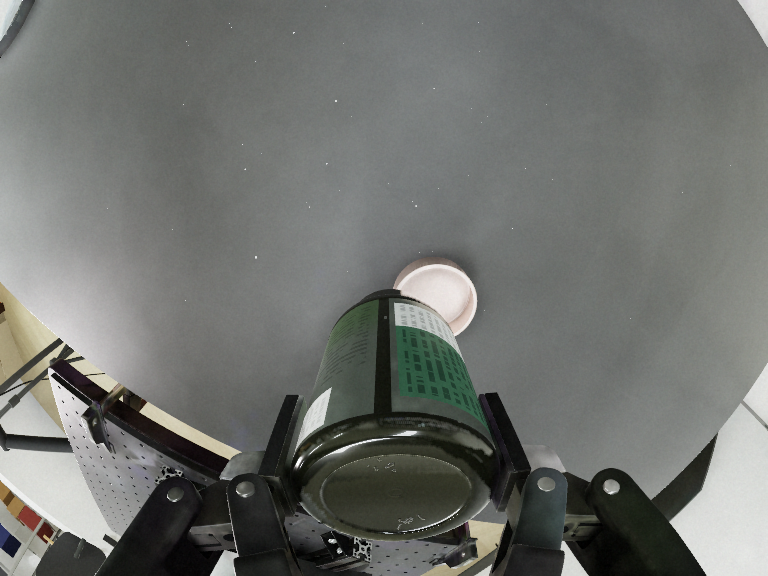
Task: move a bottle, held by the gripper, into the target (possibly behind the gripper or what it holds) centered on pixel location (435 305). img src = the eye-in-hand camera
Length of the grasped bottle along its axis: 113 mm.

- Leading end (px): (390, 327)
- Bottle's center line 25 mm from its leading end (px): (391, 350)
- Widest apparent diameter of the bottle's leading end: 83 px
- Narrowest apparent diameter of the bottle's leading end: 74 px
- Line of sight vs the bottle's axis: 27 degrees
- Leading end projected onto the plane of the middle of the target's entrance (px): (390, 313)
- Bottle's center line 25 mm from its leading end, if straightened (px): (391, 351)

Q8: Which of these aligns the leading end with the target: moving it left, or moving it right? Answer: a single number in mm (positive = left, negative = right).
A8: -28.3

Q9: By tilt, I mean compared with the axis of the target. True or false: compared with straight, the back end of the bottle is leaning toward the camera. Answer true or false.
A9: true

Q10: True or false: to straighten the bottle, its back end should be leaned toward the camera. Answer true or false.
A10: false

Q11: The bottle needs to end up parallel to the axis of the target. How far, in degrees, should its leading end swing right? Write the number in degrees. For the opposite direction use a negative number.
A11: +1
